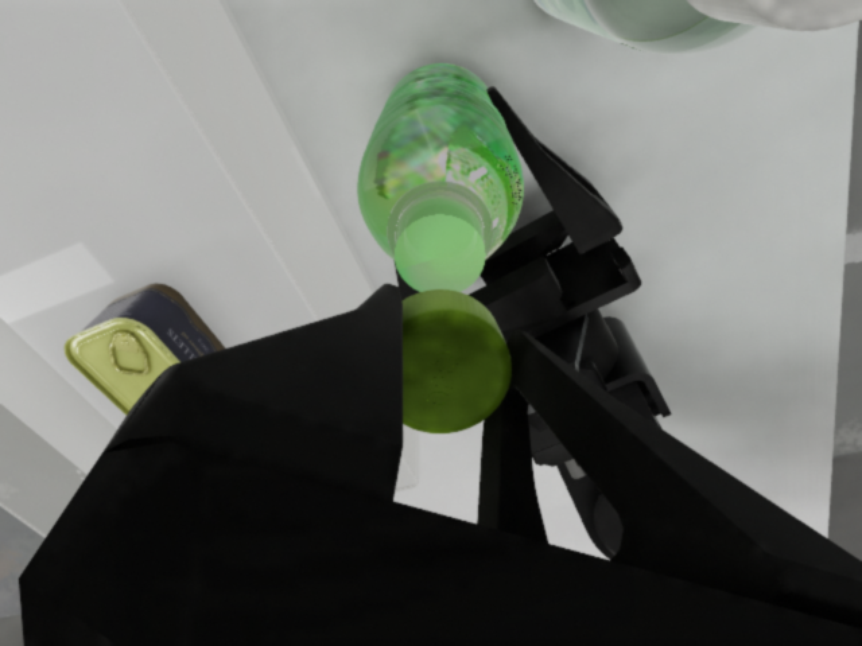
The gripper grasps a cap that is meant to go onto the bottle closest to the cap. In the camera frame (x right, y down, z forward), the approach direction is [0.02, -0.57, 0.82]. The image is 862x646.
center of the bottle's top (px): [439, 257]
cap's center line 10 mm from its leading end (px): [442, 369]
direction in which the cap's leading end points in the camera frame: [-0.07, -0.38, 0.92]
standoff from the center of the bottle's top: 33 mm
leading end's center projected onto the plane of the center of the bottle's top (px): [439, 280]
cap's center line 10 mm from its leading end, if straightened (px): [437, 378]
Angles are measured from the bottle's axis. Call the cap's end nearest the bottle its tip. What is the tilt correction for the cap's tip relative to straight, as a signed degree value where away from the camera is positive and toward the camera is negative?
-13°
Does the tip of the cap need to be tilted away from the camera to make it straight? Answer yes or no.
no
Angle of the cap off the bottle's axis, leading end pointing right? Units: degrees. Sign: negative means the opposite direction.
-5
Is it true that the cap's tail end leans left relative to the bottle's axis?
no
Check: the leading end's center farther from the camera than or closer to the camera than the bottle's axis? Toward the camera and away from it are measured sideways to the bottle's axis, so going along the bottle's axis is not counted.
farther
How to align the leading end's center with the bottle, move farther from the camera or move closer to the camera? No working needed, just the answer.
closer
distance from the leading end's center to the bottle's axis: 7 mm
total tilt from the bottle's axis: 14 degrees
